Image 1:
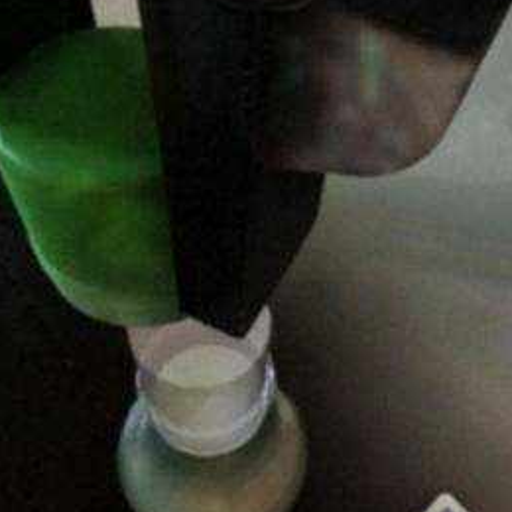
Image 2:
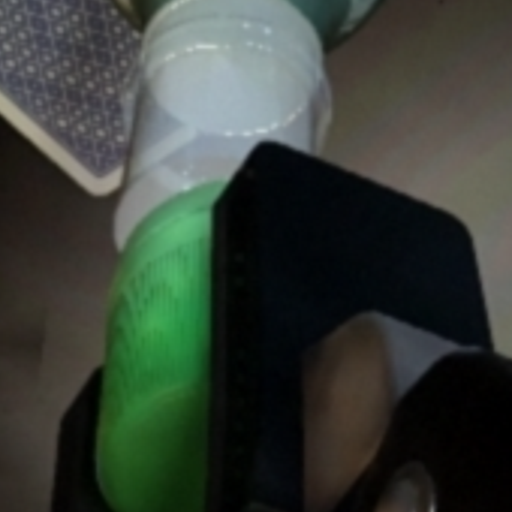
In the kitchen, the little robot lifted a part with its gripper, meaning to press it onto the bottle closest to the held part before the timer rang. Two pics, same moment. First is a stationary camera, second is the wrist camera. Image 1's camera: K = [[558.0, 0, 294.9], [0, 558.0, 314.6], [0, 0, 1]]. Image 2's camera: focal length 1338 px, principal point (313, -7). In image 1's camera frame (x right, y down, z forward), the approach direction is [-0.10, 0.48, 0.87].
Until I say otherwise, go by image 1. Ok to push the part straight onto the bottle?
Not yet. Swing the part's back end 3° nearer to the camera, pivoting on its leading end. Move the part 5.0 mm to the right and 5.5 mm nearer to the camera. Then guide it straight on.
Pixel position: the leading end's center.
(150, 245)
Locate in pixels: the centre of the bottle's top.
(200, 321)
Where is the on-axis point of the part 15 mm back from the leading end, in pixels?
(131, 156)
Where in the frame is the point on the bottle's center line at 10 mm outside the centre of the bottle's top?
(196, 285)
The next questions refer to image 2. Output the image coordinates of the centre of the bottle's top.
(213, 235)
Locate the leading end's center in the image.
(250, 279)
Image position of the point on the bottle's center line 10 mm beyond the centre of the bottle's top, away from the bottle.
(205, 304)
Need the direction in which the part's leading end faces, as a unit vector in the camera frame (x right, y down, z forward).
[-0.05, -0.52, 0.85]
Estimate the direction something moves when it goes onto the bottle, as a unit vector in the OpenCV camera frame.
[0.01, -0.52, 0.85]
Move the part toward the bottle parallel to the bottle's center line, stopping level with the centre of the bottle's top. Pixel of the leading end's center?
(256, 191)
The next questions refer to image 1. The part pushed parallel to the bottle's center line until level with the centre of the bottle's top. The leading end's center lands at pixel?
(160, 295)
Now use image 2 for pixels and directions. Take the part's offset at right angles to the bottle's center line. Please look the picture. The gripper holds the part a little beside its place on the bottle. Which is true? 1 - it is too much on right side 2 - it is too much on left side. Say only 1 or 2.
1
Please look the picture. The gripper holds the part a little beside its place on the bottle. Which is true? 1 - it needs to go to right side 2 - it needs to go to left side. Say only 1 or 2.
2
